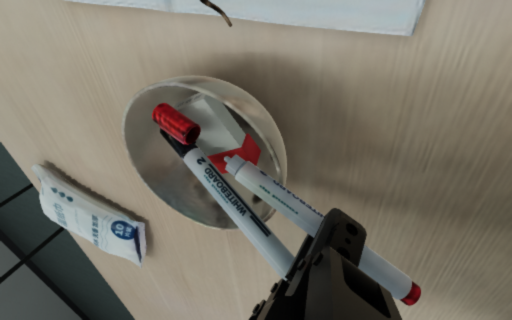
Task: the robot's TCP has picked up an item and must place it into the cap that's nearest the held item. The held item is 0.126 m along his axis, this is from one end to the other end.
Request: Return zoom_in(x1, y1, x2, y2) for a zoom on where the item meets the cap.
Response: zoom_in(170, 70, 290, 190)
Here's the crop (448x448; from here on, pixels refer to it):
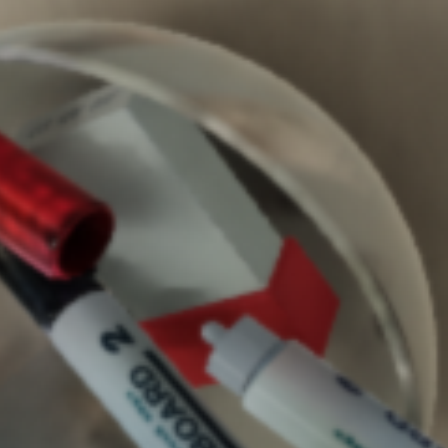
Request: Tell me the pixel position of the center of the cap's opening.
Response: (86,242)
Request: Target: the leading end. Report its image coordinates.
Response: (204,326)
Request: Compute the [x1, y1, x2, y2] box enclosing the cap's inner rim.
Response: [59, 209, 112, 274]
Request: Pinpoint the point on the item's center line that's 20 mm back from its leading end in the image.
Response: (302,398)
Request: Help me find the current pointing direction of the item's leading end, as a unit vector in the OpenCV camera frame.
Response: [-0.80, -0.58, 0.17]
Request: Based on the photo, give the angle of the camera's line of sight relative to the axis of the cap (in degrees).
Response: 59
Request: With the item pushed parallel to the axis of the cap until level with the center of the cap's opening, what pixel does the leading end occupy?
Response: (83,243)
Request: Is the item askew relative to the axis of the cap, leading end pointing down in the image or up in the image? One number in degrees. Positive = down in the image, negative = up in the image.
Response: -2
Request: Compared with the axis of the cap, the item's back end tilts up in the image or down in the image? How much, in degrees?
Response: 2° down
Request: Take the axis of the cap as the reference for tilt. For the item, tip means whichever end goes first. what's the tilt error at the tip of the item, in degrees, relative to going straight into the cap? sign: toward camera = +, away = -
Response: +7°
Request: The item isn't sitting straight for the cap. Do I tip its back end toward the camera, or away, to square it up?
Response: Toward
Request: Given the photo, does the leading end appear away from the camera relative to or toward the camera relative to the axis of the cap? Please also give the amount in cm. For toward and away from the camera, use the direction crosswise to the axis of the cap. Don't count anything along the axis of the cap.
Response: 0.06 cm toward
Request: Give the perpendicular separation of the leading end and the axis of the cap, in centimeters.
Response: 0.07
